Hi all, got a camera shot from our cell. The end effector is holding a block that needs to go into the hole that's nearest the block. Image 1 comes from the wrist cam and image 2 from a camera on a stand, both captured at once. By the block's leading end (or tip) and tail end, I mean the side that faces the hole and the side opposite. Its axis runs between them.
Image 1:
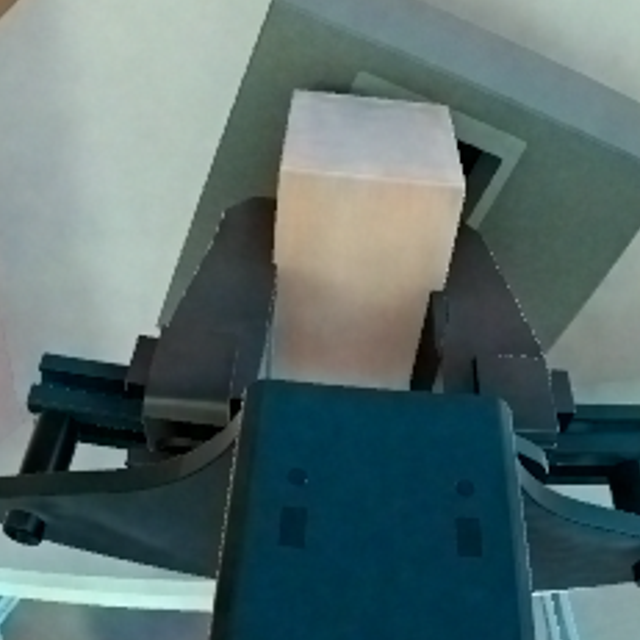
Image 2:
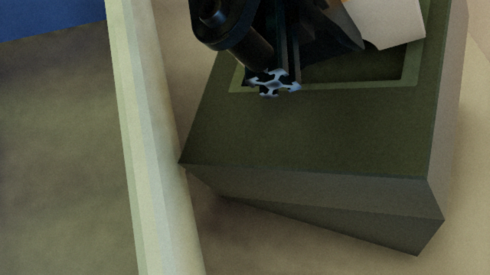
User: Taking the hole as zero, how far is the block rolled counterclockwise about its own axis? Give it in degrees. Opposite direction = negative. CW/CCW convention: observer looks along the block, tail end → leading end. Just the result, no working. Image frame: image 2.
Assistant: 16

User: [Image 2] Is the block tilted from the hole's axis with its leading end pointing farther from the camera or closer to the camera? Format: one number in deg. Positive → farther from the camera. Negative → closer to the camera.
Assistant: 7

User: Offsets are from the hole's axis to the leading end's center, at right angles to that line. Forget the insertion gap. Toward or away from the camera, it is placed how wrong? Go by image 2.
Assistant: Too far away from the camera

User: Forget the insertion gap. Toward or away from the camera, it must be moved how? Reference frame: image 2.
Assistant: Toward the camera

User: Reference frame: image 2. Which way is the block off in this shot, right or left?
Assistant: It's off to the right.

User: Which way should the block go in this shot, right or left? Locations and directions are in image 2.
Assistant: It should go left.
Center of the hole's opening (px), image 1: (372, 245)
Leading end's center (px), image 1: (353, 229)
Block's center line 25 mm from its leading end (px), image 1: (352, 308)
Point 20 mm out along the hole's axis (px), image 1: (361, 305)
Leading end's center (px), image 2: (333, 29)
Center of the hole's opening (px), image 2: (321, 49)
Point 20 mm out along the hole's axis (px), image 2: (301, 13)
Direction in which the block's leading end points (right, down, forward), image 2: [0.46, 0.37, 0.81]
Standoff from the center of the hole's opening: 3.4 mm
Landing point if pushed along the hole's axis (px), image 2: (336, 35)
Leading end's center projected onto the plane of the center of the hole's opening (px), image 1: (355, 220)
